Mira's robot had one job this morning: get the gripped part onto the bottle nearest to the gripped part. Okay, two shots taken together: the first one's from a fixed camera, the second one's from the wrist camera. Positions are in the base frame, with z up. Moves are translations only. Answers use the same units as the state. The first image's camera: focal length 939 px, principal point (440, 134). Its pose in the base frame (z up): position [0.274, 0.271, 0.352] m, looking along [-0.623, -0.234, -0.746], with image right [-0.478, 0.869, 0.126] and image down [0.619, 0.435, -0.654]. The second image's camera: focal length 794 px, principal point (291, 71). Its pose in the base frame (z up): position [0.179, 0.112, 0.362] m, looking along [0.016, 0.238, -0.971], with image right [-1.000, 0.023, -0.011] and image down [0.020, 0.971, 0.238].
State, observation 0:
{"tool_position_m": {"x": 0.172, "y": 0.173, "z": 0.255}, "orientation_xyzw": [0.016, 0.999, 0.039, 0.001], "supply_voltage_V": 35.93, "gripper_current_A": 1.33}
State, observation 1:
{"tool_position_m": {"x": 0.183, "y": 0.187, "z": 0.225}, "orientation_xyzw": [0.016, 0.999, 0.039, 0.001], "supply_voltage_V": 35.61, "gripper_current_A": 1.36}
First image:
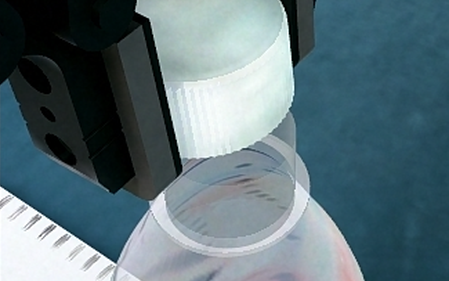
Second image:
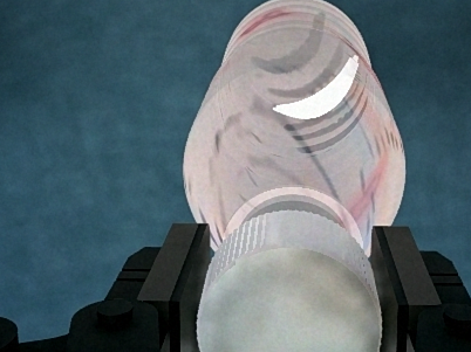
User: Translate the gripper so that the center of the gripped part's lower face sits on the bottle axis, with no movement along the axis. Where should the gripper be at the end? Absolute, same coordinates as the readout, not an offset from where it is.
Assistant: {"x": 0.183, "y": 0.192, "z": 0.225}
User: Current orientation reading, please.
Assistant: [0.016, 0.999, 0.039, 0.001]
